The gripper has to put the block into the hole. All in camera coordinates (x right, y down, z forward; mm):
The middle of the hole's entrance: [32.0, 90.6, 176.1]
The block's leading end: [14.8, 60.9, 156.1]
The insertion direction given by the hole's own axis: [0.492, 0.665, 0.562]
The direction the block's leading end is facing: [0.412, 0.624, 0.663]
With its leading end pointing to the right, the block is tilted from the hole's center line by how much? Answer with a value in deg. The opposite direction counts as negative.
-5

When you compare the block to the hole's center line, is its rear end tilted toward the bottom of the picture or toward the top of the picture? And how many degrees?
6° down

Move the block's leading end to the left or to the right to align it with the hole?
left

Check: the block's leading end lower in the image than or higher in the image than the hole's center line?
higher
